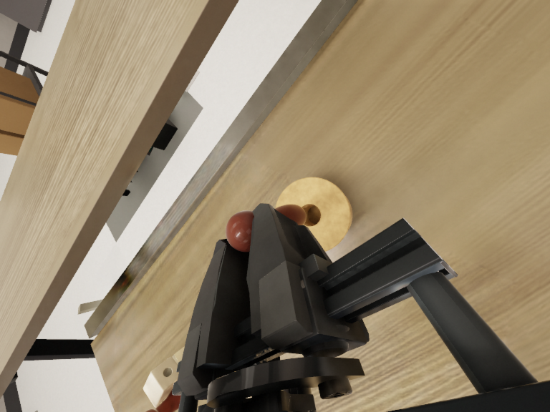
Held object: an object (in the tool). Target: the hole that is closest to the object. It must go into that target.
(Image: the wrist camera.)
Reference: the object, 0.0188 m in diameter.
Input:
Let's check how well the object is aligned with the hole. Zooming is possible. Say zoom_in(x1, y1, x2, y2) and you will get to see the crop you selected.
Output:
zoom_in(270, 170, 370, 270)
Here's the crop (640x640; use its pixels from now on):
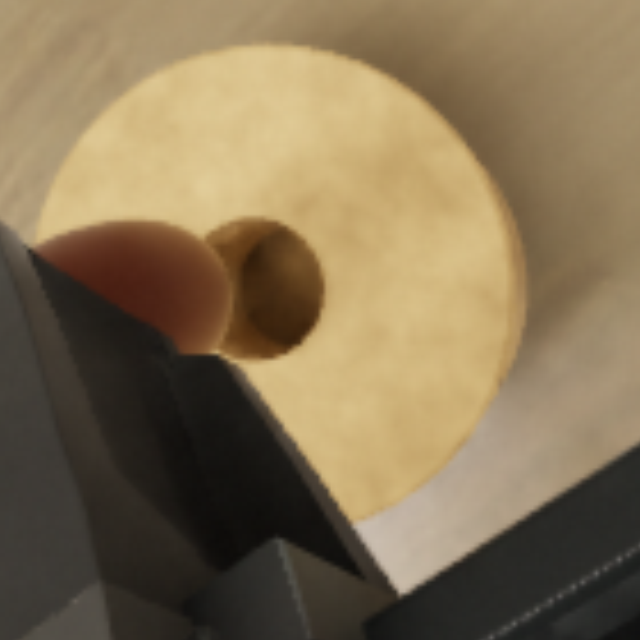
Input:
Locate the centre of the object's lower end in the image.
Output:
[165, 296]
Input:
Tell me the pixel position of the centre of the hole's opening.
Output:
[251, 289]
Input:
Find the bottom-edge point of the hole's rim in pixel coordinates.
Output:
[252, 361]
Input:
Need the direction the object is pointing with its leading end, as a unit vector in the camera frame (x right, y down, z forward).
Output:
[0.44, -0.05, 0.89]
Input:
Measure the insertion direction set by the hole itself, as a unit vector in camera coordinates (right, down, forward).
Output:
[0.41, 0.03, 0.91]
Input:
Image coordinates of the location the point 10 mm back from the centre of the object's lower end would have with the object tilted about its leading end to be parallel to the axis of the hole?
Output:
[137, 298]
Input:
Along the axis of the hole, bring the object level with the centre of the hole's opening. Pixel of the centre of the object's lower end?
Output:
[240, 292]
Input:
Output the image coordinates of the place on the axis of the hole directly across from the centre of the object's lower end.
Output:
[179, 293]
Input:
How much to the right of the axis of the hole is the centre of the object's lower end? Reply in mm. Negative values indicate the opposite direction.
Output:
-1.7
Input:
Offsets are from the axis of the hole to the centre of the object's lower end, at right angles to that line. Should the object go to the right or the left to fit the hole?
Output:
It should go to the right.
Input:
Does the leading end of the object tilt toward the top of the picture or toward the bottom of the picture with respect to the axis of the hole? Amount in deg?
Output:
4.9° up
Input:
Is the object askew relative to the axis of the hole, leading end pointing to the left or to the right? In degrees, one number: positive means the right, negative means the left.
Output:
2.5
